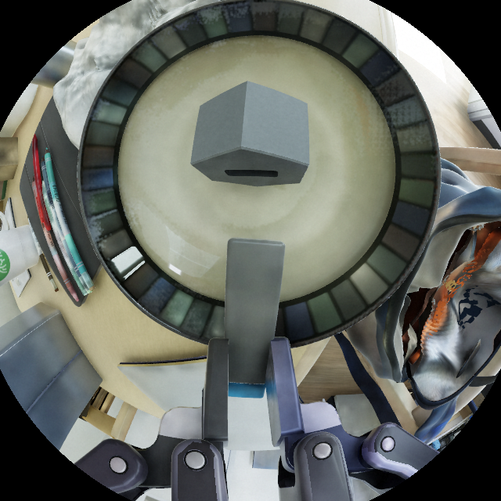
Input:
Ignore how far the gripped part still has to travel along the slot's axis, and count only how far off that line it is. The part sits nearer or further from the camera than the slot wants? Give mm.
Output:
Nearer, 6.9 mm.
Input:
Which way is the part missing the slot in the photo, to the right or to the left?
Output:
It's missing it to the right.
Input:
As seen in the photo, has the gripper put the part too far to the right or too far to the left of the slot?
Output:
It has put it too far to the right.
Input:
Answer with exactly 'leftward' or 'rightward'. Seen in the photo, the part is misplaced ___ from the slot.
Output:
rightward
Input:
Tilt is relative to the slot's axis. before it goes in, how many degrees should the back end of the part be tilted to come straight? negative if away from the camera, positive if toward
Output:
+3°
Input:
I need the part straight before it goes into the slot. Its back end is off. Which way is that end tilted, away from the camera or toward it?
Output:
Away from the camera.
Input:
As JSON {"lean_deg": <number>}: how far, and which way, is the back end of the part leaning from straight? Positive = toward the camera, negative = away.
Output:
{"lean_deg": -3}
